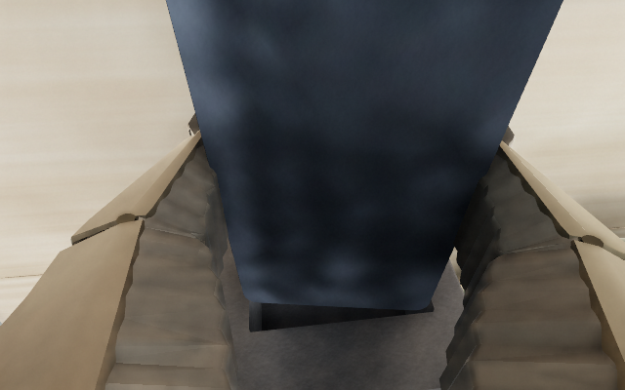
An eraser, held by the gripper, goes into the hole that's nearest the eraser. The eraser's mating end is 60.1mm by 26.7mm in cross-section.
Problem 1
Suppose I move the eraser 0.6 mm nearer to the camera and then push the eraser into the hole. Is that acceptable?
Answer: Not yet. Tilt the eraser's tail end 4° nearer to the camera, pivoting on its leading end. Twist it 9° anticlockwise, as seen from its tail end. Then make that move, and guide it straight in.
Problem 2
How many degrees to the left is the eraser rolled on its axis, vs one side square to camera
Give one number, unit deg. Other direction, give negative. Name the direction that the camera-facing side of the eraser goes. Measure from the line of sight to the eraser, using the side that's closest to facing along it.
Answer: -3
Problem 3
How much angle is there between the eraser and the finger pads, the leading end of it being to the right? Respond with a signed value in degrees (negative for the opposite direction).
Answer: 0
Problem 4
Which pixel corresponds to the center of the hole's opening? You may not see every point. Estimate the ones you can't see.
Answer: (336,283)
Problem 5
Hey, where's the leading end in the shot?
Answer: (335,273)
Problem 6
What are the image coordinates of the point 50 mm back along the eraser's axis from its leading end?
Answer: (344,156)
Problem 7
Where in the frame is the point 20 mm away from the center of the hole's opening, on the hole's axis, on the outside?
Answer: (338,251)
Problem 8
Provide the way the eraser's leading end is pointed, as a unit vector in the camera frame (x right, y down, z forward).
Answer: [0.00, 0.74, 0.67]
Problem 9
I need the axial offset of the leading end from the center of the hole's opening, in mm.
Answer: 5.5 mm
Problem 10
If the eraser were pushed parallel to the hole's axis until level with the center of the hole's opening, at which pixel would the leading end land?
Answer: (335,282)
